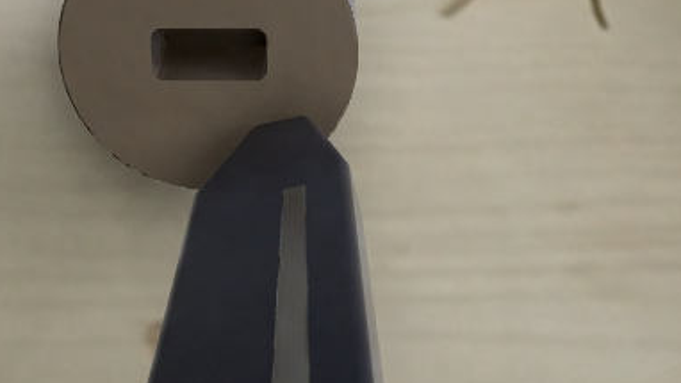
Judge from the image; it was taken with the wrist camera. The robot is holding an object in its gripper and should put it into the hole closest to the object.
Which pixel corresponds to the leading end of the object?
(282, 128)
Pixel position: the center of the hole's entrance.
(209, 54)
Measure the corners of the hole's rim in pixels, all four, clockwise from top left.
(149, 28), (266, 28), (267, 80), (152, 80)
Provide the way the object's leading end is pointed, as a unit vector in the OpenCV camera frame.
[-0.09, -0.40, 0.91]
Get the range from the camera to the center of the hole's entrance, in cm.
19.7 cm
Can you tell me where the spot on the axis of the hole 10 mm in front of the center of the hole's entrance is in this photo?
(203, 77)
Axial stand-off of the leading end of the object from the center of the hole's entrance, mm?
5 mm
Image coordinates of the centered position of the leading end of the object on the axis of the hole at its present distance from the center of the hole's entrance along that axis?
(206, 64)
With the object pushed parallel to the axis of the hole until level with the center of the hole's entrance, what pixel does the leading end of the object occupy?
(283, 117)
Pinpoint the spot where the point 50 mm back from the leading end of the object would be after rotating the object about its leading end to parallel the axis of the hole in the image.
(271, 293)
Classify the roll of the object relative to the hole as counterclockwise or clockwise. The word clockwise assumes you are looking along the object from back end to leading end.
counterclockwise
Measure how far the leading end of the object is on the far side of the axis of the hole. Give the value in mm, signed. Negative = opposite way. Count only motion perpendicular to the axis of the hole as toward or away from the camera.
7
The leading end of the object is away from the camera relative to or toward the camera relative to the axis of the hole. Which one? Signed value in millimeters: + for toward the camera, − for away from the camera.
-7
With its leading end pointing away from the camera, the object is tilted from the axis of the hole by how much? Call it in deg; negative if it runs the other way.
-1
